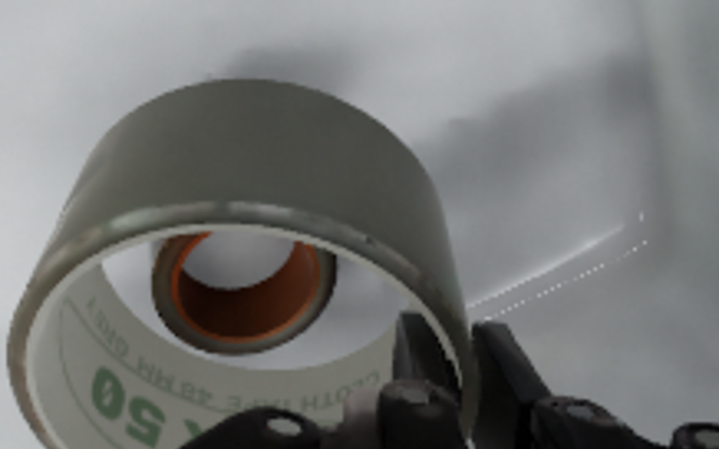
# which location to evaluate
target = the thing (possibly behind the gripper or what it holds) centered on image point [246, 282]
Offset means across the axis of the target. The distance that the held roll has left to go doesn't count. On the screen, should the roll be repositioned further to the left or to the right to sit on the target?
It should be repositioned further to the left.
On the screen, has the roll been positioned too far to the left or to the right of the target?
It has been positioned too far to the right.
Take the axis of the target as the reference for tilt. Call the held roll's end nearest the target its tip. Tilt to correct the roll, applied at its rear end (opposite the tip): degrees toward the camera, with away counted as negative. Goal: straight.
3°
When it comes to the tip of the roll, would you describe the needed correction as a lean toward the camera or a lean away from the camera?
Away
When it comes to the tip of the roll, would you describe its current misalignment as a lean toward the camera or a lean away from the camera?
Toward
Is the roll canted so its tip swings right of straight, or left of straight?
Right
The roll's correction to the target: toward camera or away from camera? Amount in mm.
Away from camera, 15.6 mm.
